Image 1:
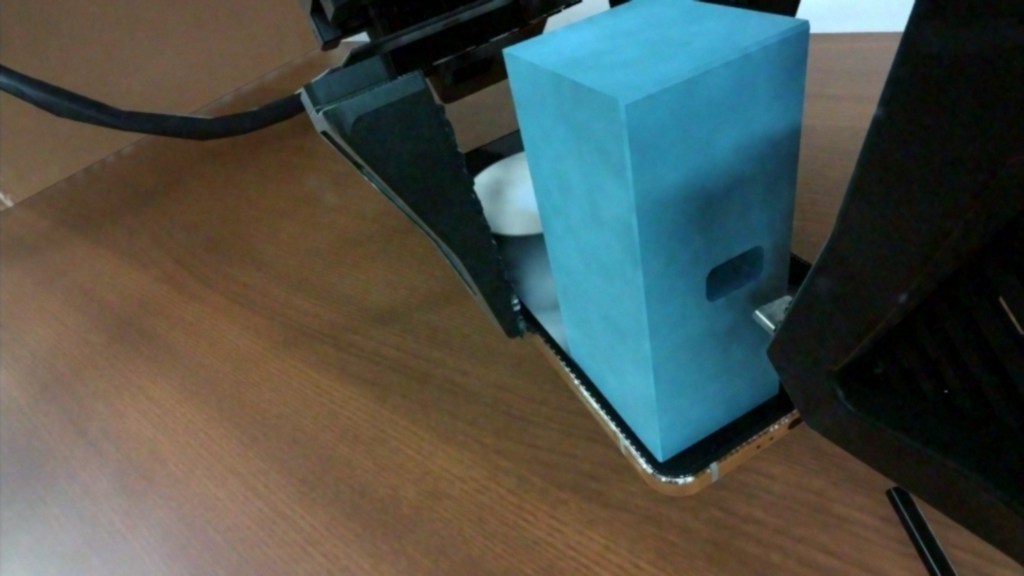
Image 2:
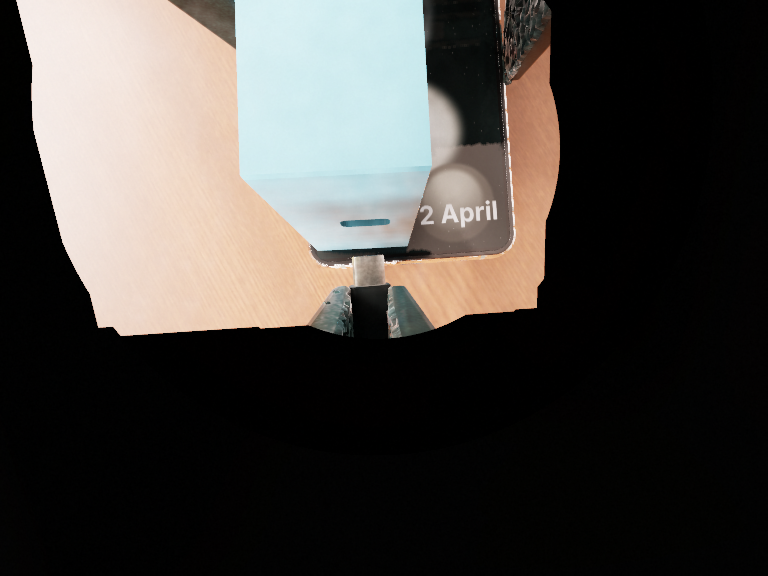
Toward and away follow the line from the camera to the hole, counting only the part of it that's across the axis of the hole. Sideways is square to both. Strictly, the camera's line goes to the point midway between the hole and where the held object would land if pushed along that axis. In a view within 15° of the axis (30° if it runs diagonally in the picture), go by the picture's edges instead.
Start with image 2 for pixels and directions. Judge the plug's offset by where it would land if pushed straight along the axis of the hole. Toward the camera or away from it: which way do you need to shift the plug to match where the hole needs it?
Toward
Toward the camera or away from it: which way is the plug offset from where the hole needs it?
Away
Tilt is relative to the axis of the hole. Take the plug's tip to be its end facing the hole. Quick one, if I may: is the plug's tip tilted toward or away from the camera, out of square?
Toward
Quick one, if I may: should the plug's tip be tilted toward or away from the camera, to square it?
Away
